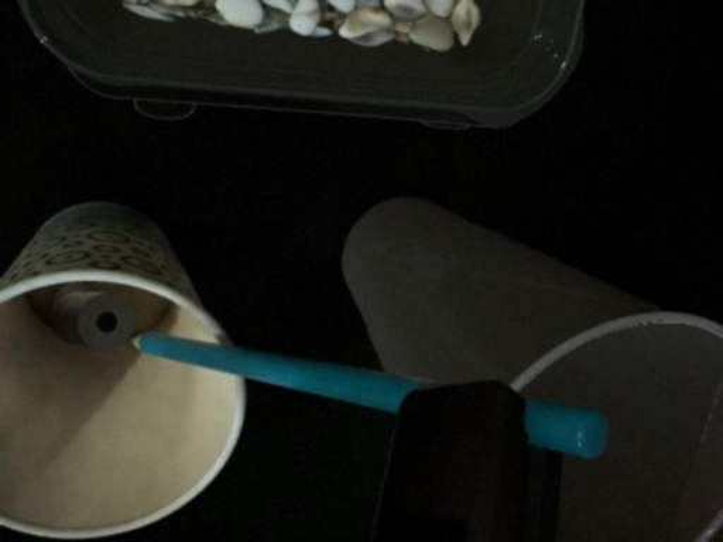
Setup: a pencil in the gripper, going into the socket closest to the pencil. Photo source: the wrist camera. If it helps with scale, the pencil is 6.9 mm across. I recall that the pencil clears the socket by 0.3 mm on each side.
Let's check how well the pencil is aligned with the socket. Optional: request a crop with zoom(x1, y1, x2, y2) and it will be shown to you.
zoom(30, 240, 180, 390)
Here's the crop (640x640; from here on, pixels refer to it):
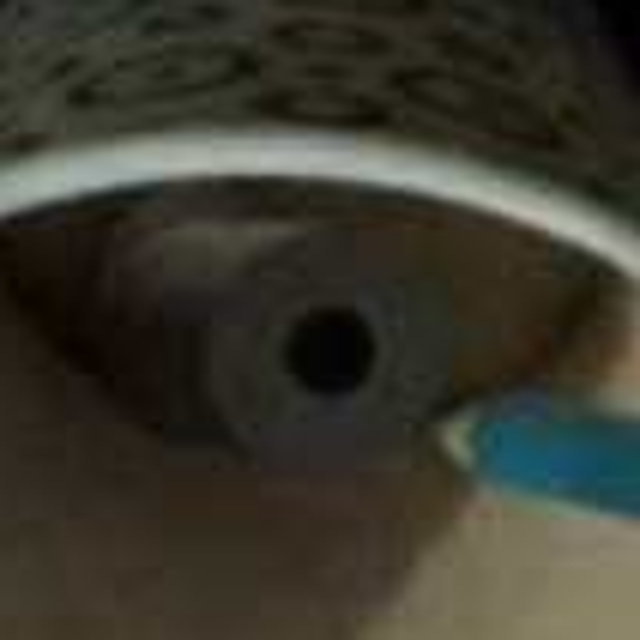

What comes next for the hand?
Move the pencil 4.8 mm up in the image and 2.5 mm away from the camera. Then push it straight in.

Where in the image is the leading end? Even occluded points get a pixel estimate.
(439, 426)

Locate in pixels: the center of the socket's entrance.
(330, 351)

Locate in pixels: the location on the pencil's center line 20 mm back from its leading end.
(542, 448)

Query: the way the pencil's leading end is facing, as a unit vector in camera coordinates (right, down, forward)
[-0.62, 0.00, 0.79]

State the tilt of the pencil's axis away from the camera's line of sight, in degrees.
21 degrees

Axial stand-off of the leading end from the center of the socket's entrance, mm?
32.8 mm

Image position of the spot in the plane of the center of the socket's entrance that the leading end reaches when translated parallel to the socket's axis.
(291, 403)

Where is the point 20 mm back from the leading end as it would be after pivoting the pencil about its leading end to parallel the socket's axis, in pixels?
(546, 444)

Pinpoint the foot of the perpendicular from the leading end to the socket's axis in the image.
(481, 370)

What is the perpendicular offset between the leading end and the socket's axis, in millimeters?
5.4 mm

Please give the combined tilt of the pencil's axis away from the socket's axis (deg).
1 degree
